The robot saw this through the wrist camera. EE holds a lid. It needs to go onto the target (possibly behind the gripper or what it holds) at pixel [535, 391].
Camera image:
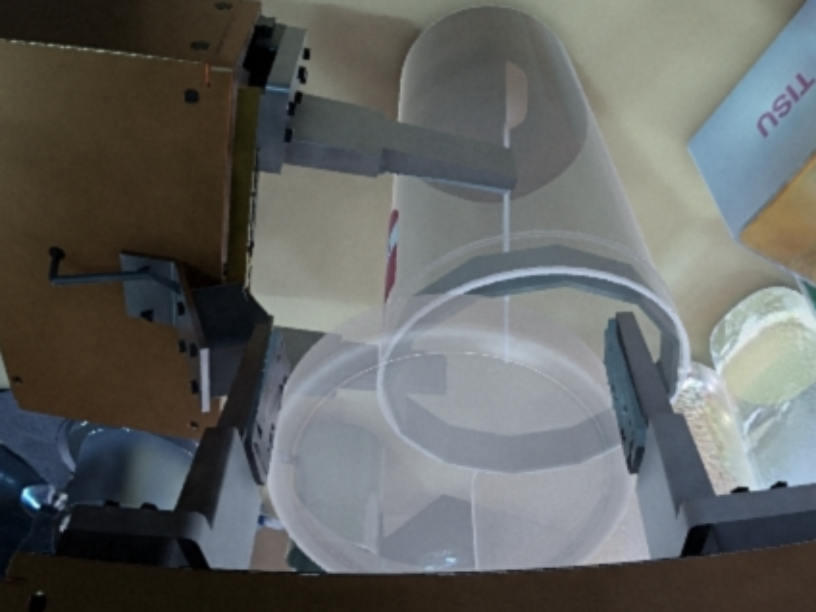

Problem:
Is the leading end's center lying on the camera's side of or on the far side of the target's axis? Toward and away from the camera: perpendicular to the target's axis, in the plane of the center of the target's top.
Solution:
camera's side
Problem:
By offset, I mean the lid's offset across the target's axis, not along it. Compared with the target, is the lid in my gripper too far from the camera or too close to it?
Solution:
It's too close to the camera.
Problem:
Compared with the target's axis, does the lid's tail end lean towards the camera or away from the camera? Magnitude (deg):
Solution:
17° towards
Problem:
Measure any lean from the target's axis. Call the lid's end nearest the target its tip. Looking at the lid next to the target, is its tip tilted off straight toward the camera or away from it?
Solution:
Its tip is tilted off away from the camera.
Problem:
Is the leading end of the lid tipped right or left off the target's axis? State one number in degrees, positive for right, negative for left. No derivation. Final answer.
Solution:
0
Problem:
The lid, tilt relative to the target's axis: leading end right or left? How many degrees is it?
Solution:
0°
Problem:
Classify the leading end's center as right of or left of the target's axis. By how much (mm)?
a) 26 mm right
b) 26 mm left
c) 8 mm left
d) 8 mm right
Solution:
b
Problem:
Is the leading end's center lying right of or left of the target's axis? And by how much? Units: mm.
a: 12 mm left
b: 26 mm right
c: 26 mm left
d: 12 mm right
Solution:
c
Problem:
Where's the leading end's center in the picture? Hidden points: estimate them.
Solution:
(450, 449)
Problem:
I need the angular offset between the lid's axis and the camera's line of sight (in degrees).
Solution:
38
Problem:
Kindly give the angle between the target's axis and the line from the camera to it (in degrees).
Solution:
52
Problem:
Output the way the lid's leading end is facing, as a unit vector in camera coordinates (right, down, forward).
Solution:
[-0.03, -0.39, 0.92]
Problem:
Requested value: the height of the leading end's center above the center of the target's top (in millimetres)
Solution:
21
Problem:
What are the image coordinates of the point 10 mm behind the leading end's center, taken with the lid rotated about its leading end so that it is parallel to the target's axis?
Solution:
(452, 480)
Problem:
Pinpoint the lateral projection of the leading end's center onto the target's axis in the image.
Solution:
(544, 448)
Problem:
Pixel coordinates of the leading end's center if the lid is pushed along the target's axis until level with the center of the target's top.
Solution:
(447, 392)
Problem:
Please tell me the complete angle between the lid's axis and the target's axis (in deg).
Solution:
17
